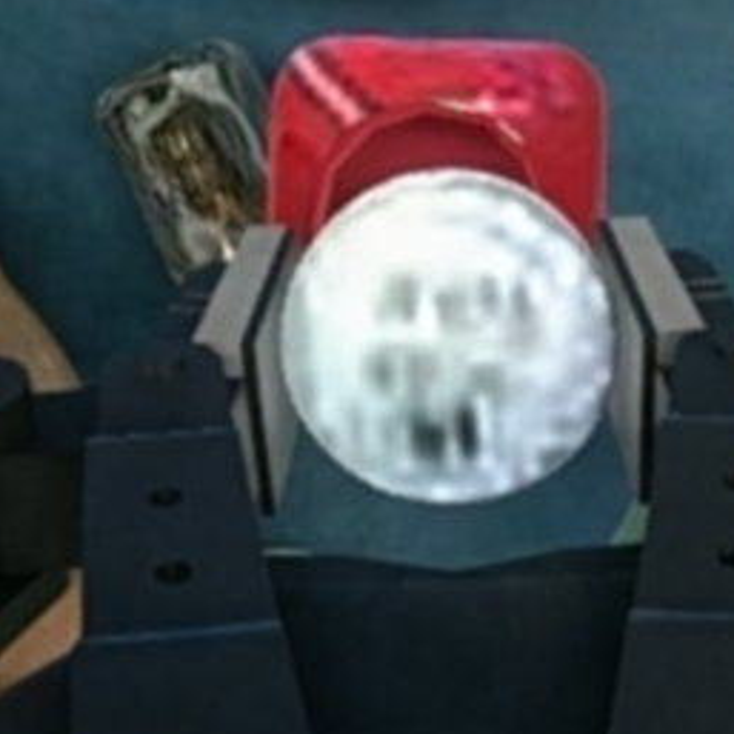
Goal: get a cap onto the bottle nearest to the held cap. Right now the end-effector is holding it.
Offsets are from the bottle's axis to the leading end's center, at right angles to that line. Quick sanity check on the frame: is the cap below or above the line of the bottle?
Below
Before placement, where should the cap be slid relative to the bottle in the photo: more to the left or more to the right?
It should be slid more to the left.
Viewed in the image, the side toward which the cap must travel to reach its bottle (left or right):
Left
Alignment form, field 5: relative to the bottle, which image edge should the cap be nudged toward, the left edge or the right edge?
Left edge
